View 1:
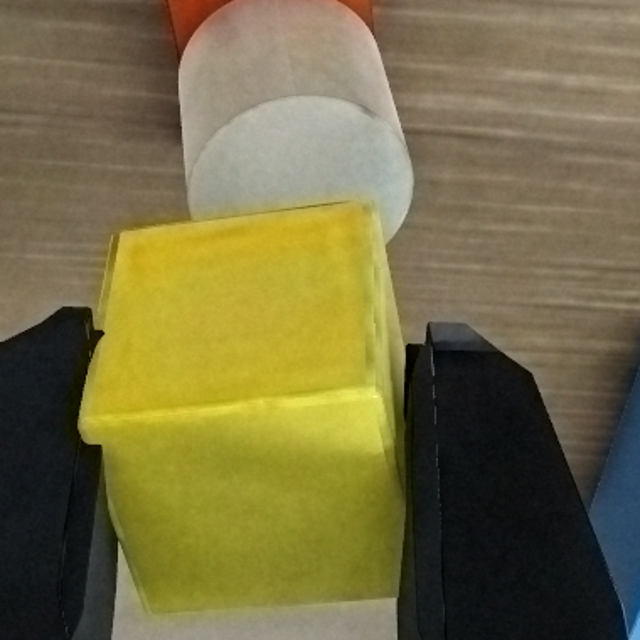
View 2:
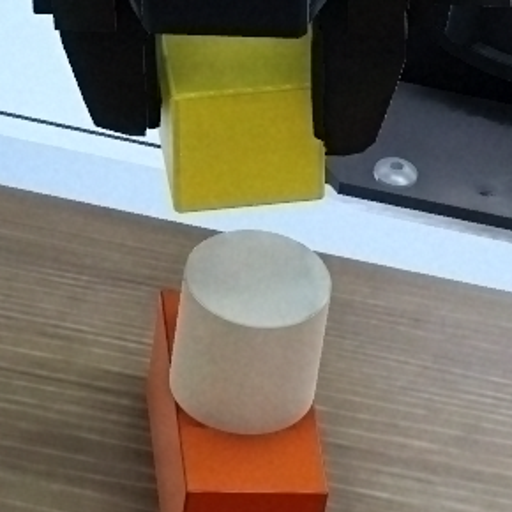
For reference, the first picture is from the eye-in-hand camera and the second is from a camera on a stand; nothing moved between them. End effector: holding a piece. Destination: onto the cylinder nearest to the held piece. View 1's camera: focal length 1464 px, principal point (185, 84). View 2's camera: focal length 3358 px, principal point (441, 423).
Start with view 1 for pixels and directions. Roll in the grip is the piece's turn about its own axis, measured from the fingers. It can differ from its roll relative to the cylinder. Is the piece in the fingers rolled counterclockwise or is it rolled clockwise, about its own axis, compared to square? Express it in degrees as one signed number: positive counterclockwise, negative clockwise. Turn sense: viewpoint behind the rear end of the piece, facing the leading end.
+11
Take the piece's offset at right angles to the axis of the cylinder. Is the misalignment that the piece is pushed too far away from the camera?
No
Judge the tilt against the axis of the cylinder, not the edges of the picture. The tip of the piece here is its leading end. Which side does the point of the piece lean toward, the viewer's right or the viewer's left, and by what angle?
The viewer's right, 7°
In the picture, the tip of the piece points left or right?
right
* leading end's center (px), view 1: (265, 311)
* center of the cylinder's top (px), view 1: (301, 193)
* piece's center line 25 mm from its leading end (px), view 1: (258, 481)
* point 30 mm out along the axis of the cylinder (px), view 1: (330, 348)
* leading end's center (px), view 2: (239, 159)
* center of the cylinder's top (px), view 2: (258, 276)
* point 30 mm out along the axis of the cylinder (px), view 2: (277, 160)
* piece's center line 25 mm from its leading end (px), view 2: (238, 58)
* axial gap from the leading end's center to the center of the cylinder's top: 26.7 mm
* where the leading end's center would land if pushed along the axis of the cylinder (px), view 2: (224, 262)
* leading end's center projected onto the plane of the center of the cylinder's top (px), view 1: (247, 177)
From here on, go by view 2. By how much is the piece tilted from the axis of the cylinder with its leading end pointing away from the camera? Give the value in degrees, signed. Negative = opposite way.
+2
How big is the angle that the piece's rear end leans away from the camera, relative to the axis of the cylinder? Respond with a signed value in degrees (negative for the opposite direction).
-2
